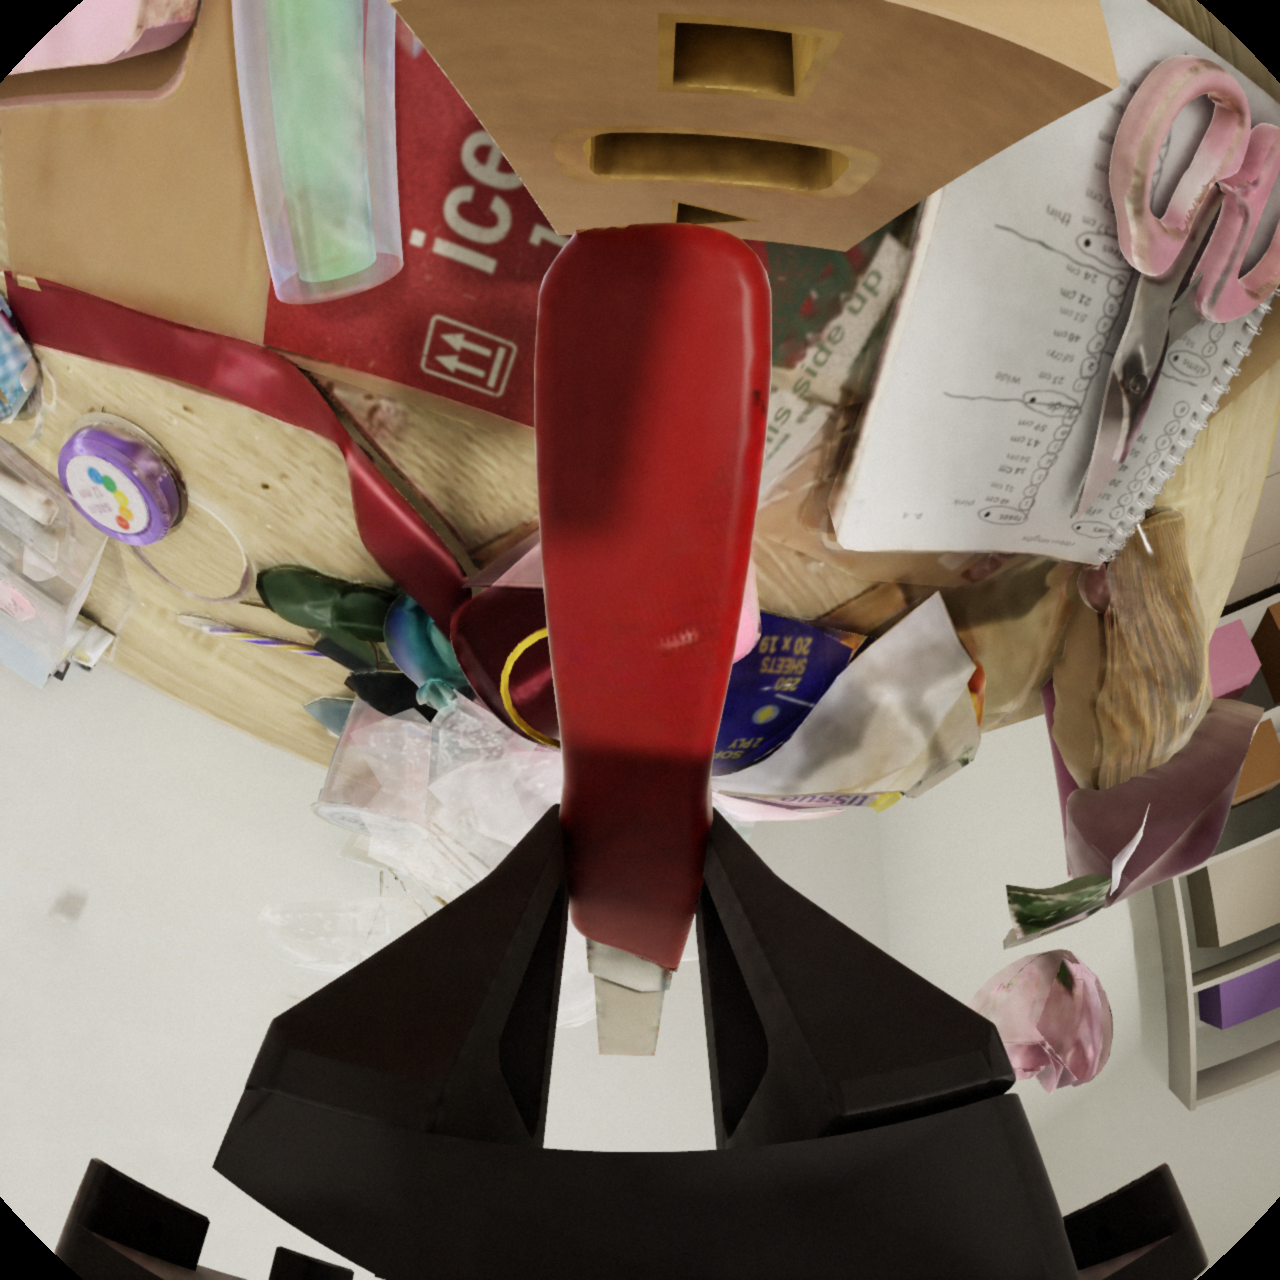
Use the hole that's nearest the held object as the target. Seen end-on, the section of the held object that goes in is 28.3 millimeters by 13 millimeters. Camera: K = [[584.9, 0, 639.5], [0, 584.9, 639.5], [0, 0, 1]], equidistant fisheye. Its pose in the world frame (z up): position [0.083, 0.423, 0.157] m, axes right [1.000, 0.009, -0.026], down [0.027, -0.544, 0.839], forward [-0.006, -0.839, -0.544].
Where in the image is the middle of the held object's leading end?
[658, 227]
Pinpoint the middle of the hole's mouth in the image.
[715, 161]
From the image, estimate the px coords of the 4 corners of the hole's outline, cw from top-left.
[578, 133], [859, 154], [823, 194], [593, 179]
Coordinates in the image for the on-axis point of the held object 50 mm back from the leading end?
[644, 604]
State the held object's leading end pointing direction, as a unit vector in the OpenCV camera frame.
[0.03, -0.88, -0.48]
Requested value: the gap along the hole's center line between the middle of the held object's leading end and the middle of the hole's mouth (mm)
10 mm
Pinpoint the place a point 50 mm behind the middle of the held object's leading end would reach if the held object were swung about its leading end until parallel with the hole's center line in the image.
[648, 617]
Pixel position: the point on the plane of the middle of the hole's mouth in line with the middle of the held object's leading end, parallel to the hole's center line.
[659, 158]
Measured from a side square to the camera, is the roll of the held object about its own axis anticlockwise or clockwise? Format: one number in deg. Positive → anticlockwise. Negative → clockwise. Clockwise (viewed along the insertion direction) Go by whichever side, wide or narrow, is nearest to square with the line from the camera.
9
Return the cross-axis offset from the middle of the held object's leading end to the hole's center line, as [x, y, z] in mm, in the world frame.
[6.7, 0.1, 0.1]
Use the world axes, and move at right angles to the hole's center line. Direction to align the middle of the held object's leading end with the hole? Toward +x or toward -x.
+x
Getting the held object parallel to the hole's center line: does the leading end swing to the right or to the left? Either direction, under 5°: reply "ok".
ok
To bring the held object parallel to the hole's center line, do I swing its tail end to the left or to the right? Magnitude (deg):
right, 1°
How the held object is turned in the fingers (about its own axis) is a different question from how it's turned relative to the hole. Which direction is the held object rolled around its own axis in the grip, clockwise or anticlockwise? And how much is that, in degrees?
anticlockwise, 11°
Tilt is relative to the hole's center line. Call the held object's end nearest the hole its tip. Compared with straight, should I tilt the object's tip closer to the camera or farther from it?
Farther from the camera.
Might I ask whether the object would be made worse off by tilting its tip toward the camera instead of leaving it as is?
Yes
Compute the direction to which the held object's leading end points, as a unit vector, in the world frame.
[0.01, 0.88, -0.47]
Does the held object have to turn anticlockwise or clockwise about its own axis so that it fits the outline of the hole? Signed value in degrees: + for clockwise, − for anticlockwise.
9
